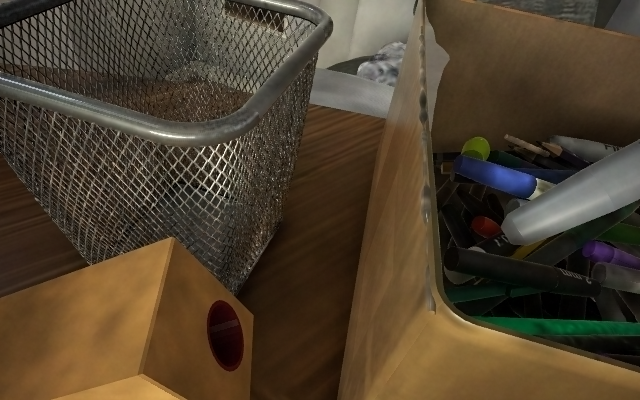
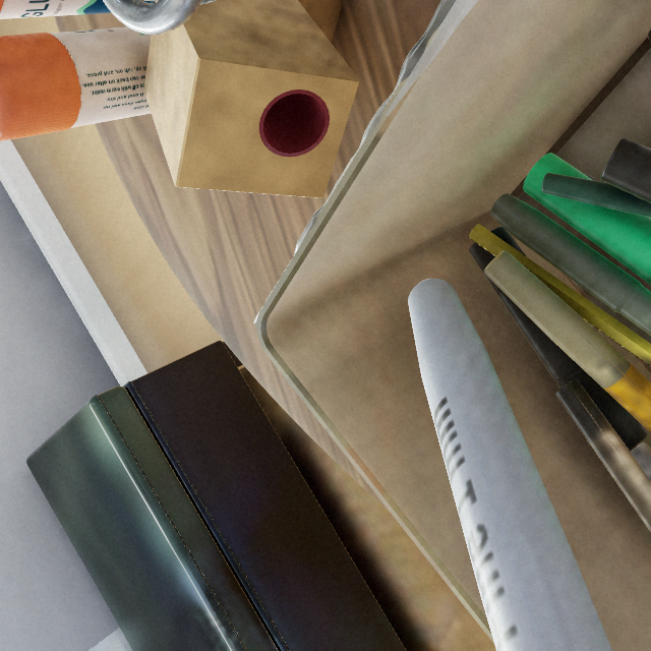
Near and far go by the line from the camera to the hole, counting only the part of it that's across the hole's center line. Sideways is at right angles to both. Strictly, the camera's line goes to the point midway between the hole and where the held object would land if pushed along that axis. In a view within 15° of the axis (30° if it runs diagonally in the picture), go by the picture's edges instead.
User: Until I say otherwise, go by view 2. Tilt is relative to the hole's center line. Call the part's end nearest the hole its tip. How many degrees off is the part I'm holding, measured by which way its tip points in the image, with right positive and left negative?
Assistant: 8°
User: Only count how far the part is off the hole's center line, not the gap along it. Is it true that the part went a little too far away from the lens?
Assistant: No
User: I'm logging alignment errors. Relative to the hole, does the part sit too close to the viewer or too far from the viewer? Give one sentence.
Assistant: It sits too close to the viewer.
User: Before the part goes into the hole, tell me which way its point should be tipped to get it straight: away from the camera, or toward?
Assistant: Toward
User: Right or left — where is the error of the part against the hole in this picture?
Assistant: Right
